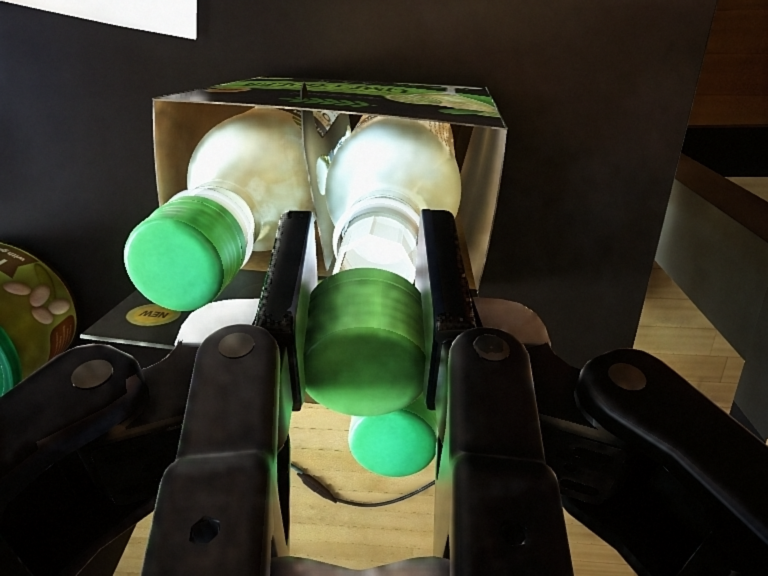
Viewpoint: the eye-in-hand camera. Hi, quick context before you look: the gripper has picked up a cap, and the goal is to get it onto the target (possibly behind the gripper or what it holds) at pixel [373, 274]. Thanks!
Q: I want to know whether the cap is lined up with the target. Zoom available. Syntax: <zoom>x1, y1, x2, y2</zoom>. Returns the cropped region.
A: <zoom>220, 130, 490, 400</zoom>
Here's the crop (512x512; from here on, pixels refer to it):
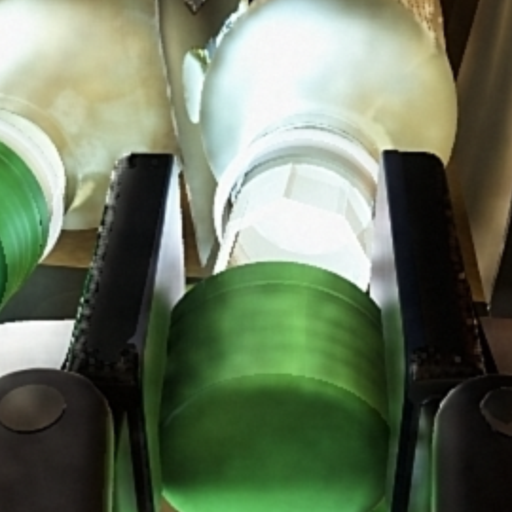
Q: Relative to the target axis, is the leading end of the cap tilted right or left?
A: left
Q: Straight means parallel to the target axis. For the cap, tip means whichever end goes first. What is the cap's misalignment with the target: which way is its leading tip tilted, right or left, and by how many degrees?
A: Left, 8 degrees
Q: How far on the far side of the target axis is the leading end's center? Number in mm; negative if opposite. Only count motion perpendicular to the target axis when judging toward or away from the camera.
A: 0.3
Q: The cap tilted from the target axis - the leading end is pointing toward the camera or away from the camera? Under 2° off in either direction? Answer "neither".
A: toward
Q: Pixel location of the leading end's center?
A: (277, 352)
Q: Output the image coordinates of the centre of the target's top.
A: (291, 274)
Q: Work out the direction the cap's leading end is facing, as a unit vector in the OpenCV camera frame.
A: [-0.01, -0.63, 0.77]
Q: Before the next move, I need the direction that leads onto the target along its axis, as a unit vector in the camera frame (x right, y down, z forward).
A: [0.08, -0.44, 0.89]
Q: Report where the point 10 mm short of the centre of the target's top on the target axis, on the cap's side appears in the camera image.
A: (283, 309)
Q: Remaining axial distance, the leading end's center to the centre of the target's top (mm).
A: 19.9 mm
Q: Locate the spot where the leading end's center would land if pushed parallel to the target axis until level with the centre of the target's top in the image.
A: (293, 277)
